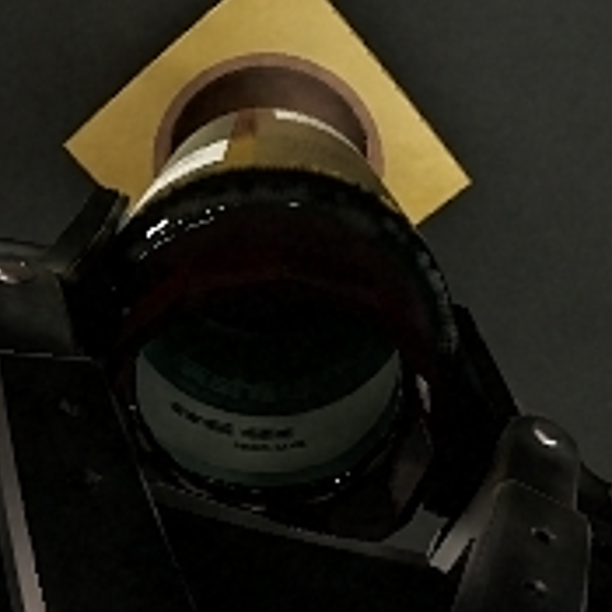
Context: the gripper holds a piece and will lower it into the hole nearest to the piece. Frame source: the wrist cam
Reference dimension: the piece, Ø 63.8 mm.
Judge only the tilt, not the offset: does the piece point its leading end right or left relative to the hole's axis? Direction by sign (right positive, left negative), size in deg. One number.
-1
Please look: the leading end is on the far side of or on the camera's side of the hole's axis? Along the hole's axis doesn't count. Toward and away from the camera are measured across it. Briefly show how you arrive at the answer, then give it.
Leading end at (267, 218), hole at (267, 169)
Gap along the axis ≈ 31.8 mm
Pushed straight in, it lands at (270, 186)
Its miss has a component of 16.9 px away from the camera
Scale that way ≈ 2.98 px/mm
Offset = 16.9 / 2.98 = 5.7 mm
So: Far side
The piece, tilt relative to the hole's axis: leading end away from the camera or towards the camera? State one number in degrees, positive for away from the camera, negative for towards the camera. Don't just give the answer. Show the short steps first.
If it were straight, the piece would be seen about 19° from end-on
It's seen about 15° from end-on
Its tail end leans 19 - 15 = 4° towards the camera, so its leading end points away from the camera
So: 4
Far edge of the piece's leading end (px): (257, 317)
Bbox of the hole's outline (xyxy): [164, 65, 370, 264]
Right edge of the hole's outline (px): (370, 179)
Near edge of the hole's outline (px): (277, 65)
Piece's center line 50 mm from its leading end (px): (268, 281)
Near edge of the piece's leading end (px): (278, 111)
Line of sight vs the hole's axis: 15°
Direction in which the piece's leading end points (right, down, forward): [0.02, -0.27, 0.96]
